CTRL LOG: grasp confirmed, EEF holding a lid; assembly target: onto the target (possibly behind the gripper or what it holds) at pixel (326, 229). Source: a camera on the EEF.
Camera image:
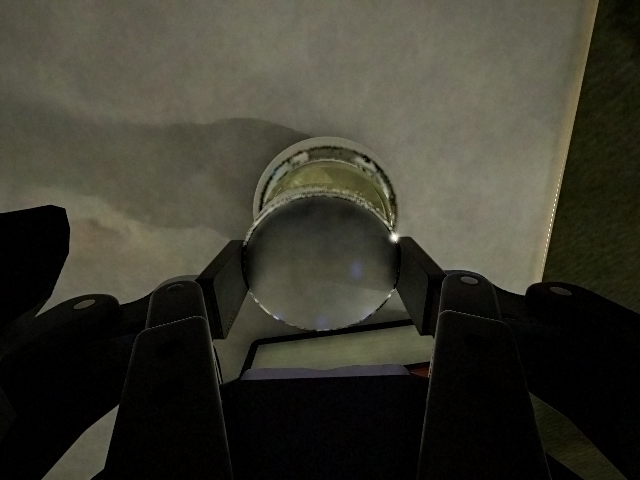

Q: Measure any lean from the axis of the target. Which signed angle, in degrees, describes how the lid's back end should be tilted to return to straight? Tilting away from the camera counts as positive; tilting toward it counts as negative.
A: -4.7°

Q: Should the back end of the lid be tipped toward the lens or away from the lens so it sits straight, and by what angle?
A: Toward the lens, 4.7°

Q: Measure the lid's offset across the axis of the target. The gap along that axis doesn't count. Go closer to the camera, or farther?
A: Closer.

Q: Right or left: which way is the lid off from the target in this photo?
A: It's off to the left.
